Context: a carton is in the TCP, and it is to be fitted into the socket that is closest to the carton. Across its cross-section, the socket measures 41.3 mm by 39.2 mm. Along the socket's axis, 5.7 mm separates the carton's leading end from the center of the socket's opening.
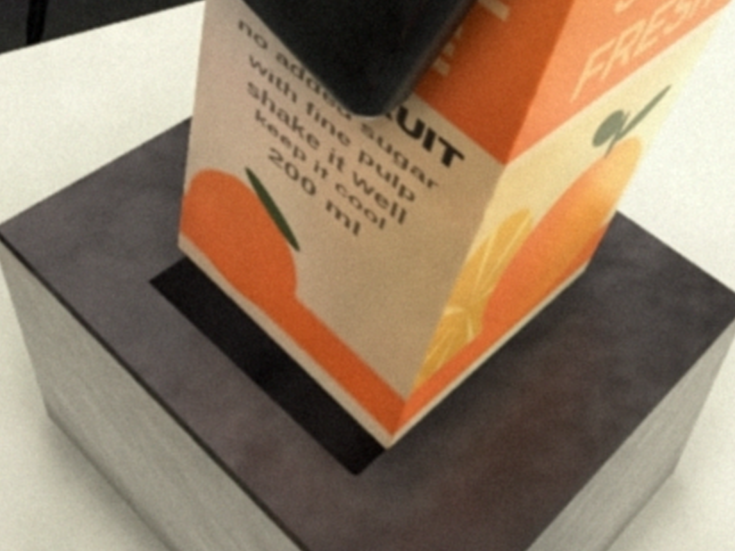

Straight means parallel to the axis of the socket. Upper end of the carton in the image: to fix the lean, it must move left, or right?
left
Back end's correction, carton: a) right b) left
b
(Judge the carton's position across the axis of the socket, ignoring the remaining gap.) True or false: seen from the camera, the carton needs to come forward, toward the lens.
False
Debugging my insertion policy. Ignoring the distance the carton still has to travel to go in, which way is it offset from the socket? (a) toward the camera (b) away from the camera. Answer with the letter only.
a
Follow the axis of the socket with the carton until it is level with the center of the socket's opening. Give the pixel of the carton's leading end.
(388, 285)
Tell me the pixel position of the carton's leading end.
(390, 259)
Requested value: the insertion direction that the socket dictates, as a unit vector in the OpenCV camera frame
[-0.11, 0.73, 0.67]
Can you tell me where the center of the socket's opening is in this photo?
(366, 280)
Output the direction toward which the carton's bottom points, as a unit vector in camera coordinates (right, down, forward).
[-0.25, 0.70, 0.67]
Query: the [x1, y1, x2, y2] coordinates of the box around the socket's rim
[147, 131, 573, 479]
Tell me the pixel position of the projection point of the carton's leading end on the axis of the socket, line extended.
(367, 253)
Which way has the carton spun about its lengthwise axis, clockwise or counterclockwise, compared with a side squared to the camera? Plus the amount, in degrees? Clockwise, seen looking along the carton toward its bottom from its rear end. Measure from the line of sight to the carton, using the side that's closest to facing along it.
30° clockwise
